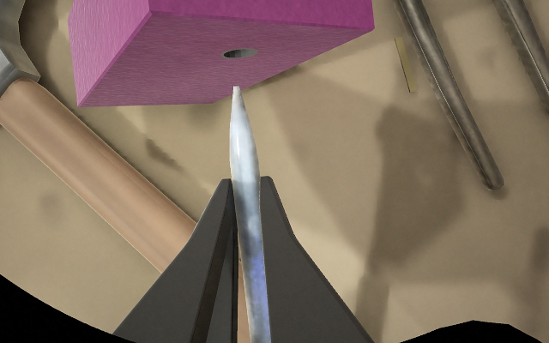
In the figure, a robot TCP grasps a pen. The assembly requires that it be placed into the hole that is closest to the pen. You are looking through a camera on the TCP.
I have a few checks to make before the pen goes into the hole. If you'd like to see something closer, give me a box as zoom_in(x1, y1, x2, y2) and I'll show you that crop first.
zoom_in(150, 40, 320, 210)
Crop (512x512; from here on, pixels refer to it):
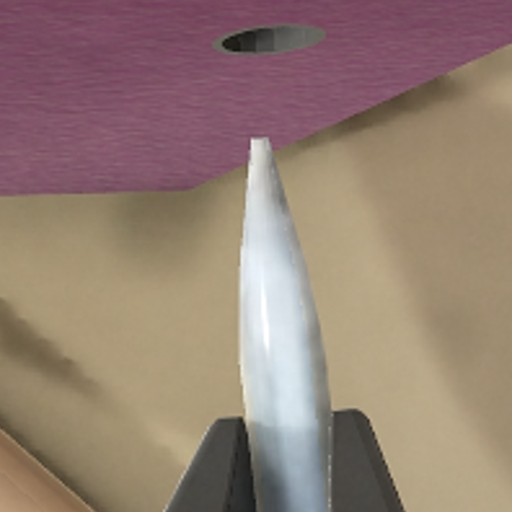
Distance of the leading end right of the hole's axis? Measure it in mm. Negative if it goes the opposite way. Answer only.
-2.0
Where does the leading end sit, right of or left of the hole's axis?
left
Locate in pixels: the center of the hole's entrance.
(268, 40)
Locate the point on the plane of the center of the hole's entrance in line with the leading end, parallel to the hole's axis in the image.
(248, 37)
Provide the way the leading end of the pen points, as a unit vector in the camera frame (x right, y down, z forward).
[-0.08, -0.96, -0.28]
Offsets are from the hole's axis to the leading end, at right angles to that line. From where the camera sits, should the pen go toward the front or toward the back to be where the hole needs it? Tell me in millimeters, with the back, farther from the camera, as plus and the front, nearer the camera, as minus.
+2.1 mm
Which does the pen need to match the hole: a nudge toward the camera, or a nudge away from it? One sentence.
It needs a nudge away from the camera.
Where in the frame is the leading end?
(259, 138)
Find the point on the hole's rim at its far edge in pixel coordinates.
(269, 52)
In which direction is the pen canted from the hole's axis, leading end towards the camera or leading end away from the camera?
towards
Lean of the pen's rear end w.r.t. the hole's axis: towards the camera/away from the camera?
away
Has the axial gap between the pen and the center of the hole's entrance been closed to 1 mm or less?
no
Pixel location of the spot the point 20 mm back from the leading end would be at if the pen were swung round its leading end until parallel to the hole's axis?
(283, 342)
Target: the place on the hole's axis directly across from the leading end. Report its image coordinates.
(280, 139)
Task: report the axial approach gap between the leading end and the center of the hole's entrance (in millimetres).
9.9 mm
